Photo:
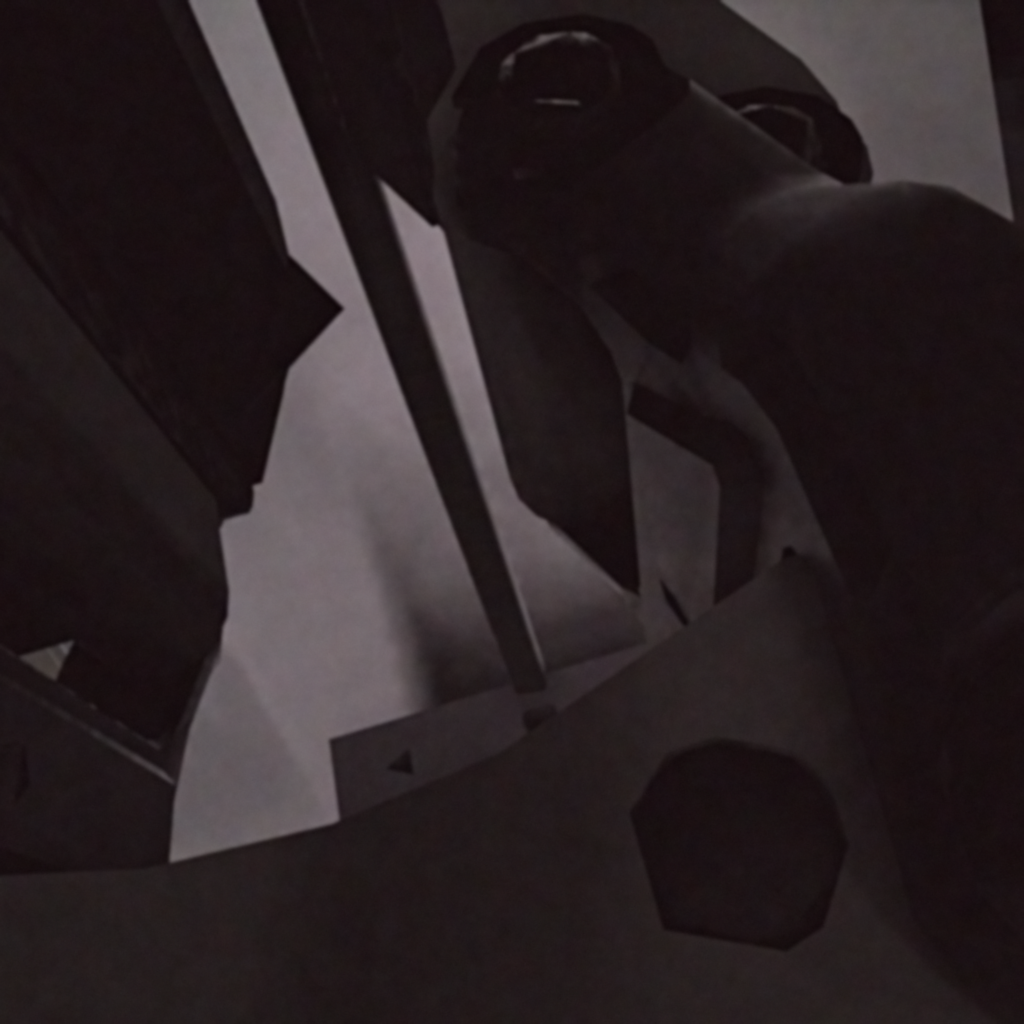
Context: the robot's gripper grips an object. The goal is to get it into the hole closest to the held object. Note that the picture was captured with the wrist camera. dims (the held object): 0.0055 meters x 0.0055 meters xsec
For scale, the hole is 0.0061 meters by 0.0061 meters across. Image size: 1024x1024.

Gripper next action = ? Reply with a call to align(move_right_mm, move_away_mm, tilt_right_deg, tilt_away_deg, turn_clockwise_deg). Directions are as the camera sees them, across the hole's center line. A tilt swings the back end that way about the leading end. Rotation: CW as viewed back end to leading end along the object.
align(-0.5, 0.1, 0, 1, -8)

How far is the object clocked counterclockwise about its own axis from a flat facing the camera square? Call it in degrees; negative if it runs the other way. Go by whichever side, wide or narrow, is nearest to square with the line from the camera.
-11

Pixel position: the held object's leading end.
(530,682)

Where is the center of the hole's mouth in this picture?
(541,721)

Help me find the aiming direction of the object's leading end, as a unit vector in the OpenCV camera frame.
[0.19, 0.61, 0.77]

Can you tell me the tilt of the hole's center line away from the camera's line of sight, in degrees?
29

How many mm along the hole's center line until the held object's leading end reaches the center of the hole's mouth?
13.3 mm

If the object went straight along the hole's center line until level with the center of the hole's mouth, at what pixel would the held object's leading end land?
(544,721)

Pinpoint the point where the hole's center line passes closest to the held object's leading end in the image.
(527,683)

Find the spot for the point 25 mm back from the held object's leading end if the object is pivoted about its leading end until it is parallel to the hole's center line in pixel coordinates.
(500,595)

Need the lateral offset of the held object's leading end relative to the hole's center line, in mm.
0.5
